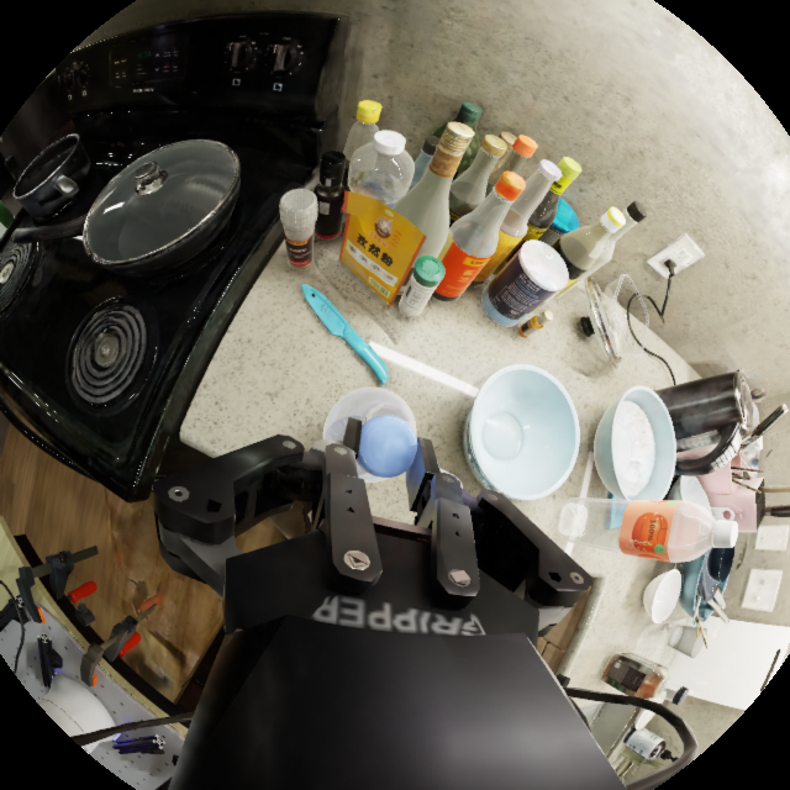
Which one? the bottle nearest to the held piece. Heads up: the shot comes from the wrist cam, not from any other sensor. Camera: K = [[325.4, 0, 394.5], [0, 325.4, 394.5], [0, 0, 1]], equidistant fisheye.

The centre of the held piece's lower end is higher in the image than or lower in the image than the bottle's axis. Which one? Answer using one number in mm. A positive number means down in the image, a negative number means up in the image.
15.8
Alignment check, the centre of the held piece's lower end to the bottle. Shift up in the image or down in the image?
Up
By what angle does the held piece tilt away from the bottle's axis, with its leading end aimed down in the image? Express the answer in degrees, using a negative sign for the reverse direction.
-1
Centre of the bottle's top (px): (388, 423)
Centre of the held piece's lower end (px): (383, 446)
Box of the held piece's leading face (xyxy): [353, 417, 412, 477]
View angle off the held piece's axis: 8°
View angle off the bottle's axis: 13°
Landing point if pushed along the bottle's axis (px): (376, 448)
